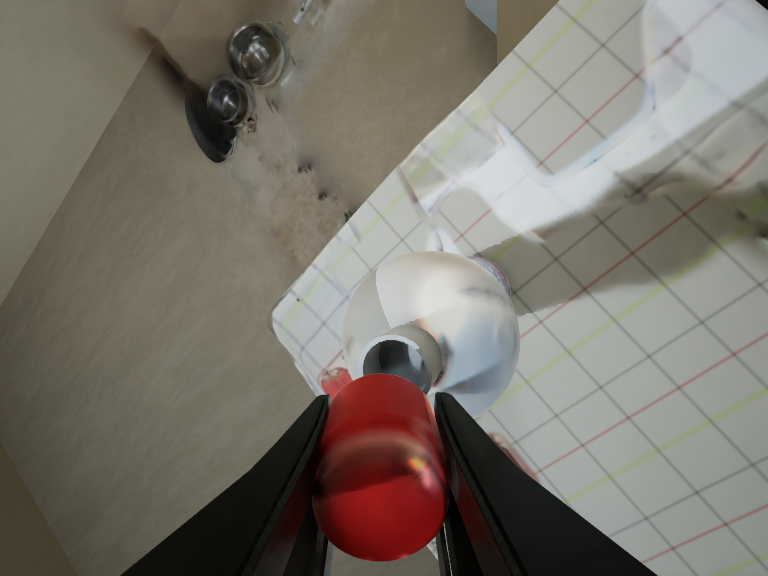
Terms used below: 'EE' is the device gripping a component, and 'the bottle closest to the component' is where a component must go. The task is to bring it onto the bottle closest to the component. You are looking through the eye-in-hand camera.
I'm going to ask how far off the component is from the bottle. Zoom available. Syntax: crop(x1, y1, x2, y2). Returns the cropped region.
crop(190, 276, 490, 576)
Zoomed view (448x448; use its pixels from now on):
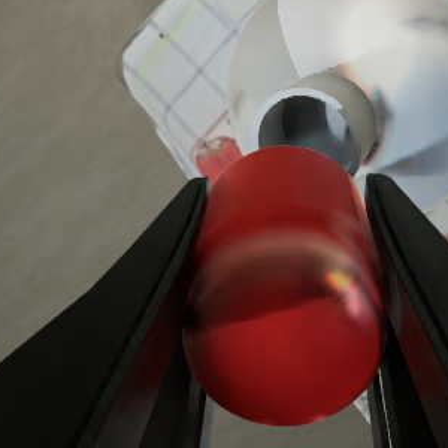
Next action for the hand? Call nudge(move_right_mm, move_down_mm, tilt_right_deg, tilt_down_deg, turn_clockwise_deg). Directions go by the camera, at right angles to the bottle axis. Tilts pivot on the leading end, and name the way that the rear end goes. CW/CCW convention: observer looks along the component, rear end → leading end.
nudge(-0.3, -9.7, -20, -4, 0)
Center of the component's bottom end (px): [285, 218]
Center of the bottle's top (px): [304, 144]
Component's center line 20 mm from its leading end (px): [285, 293]
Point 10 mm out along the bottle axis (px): [287, 161]
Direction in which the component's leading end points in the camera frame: [-0.01, -0.16, 0.99]
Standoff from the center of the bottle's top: 11.7 mm
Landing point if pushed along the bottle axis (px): [305, 192]
